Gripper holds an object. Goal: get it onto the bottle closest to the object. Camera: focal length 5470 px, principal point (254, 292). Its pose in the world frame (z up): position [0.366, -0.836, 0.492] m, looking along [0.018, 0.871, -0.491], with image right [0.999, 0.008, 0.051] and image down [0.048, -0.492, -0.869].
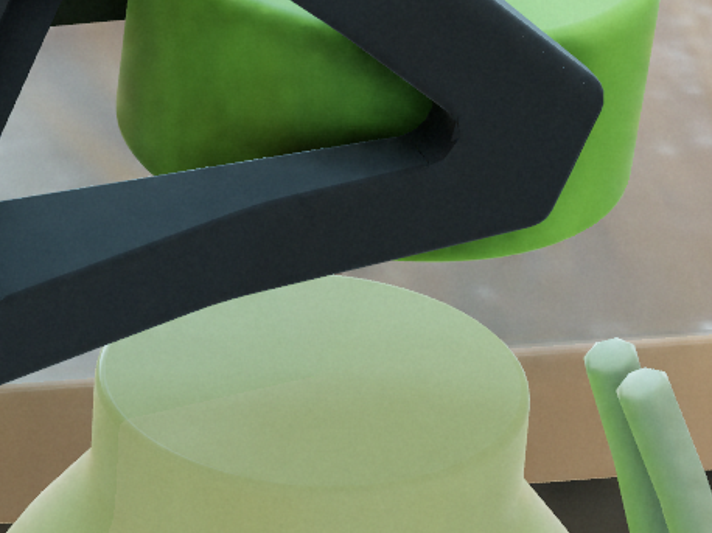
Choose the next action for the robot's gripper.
Tilt the object's back end 4° to the left, pivoting on its leading end. Move the object 4 mm to the left and 2 mm toward the viewer. Then slide it straight on.

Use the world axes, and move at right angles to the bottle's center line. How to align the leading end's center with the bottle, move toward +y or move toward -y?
-y

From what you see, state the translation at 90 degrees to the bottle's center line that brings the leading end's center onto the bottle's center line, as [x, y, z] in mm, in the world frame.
[-4.2, -2.1, 0.0]

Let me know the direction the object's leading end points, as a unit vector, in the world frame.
[-0.07, -0.02, -1.00]

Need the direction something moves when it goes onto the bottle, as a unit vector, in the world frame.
[0.00, 0.00, -1.00]

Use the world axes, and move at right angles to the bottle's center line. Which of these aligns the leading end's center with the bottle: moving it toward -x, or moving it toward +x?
-x
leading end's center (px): (372, 141)
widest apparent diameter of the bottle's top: 436 px
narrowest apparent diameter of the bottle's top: 219 px
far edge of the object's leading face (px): (378, 30)
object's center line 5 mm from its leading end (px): (379, 93)
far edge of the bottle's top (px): (320, 269)
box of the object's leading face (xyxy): [116, 26, 629, 266]
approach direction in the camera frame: [-0.05, 0.87, 0.49]
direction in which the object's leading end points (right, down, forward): [-0.12, 0.87, 0.47]
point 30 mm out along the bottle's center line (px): (331, 94)
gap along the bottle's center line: 24 mm
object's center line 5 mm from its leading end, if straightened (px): (375, 93)
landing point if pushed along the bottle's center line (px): (356, 366)
